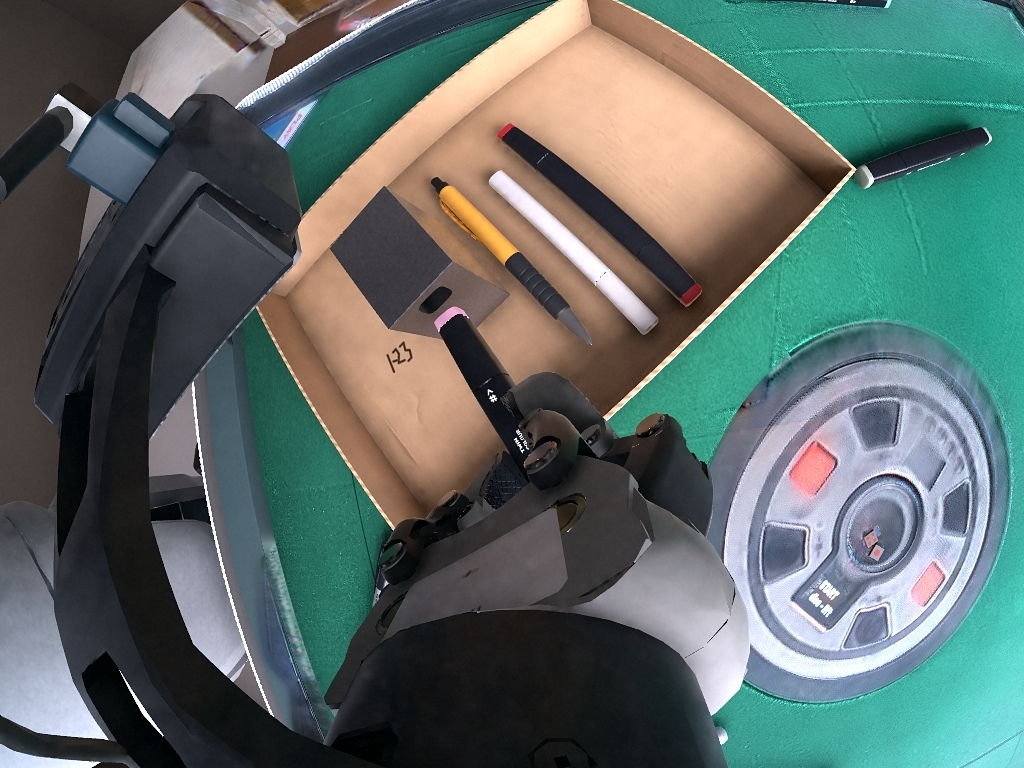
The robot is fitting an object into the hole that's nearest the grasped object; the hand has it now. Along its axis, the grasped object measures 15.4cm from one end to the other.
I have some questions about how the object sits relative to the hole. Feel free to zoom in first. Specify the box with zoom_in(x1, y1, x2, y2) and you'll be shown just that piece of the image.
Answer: zoom_in(350, 220, 540, 410)
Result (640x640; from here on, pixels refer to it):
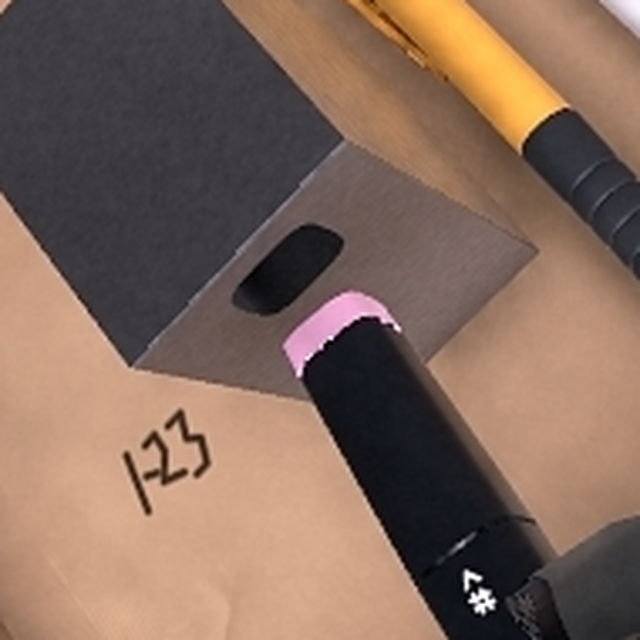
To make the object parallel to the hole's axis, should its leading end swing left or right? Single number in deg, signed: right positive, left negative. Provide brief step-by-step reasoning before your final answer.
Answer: Leading end at (331, 323)
30 mm back along its center line: (449, 510)
If it were straight, that would be at (475, 497)
The difference has a component of 28.7 px left
At about 8.23 px/mm, that's 28.7 / 8.23 = 3.5 mm
Its tail end leans asin(3.5 / 30) = 7° that way, so its leading end points right
Final answer: -7
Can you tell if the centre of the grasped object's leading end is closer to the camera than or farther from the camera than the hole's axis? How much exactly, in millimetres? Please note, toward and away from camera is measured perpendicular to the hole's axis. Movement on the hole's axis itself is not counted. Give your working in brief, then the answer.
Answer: Leading end at (331, 323), hole at (288, 271)
Gap along the axis ≈ 11.4 mm
Pushed straight in, it lands at (281, 262)
Its miss has a component of 11.7 px closer to the camera
Scale that way ≈ 3.33 px/mm
Offset = 11.7 / 3.33 = 3.5 mm
Final answer: 3.5 mm closer
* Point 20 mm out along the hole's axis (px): (377, 378)
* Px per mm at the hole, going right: 7.5
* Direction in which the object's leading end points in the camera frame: [-0.52, -0.81, 0.27]
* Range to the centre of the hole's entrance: 20.5 cm
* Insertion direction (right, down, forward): [-0.63, -0.75, 0.20]
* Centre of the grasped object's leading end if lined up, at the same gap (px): (338, 331)
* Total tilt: 8°
